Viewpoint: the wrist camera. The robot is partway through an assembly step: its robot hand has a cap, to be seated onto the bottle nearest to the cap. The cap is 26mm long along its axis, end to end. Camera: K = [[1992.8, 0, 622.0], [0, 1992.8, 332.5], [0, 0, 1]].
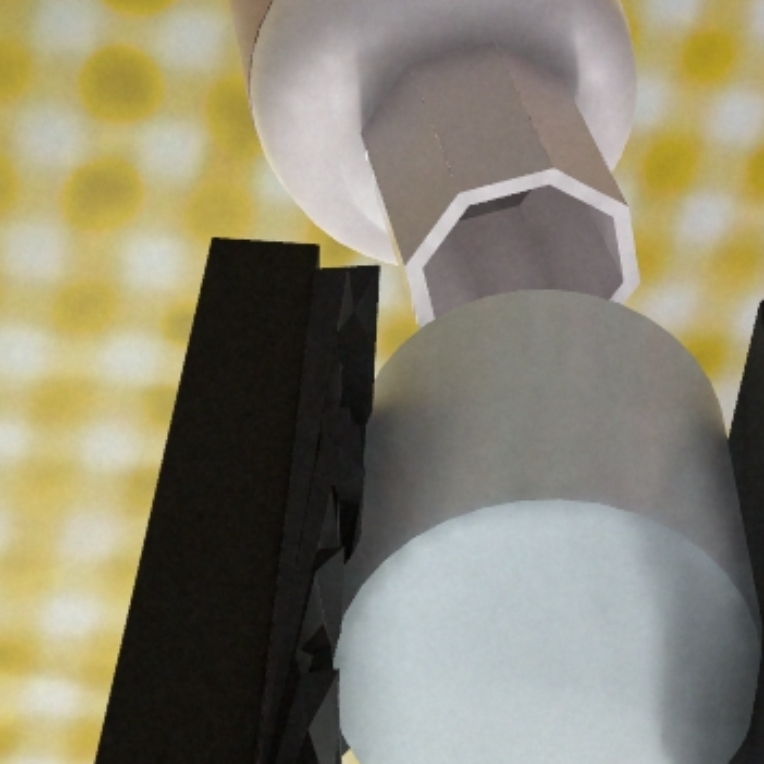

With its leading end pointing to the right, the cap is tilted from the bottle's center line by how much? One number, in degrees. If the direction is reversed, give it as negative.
10

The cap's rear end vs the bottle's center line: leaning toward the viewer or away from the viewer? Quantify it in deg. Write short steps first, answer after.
If it were straight, the cap would be seen about 42° from end-on
It's seen about 31° from end-on
Its rear end leans 42 - 31 = 11° toward the viewer, so its leading end points away from the viewer
=> 11 degrees toward

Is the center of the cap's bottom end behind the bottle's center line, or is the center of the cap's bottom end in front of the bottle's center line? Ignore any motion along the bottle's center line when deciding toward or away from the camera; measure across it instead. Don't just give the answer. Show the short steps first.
Leading end at (541, 452), bottle at (524, 276)
Gap along the axis ≈ 30.0 mm
Pushed straight on, it lands at (452, 223)
Its miss has a component of 76.5 px toward the viewer
Scale that way ≈ 9.88 px/mm
Offset = 76.5 / 9.88 = 7.7 mm
=> in front
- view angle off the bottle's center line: 37 degrees
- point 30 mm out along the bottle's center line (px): (622, 506)
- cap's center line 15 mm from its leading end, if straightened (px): (598, 598)
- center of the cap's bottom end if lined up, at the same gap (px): (622, 506)
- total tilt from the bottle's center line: 16 degrees
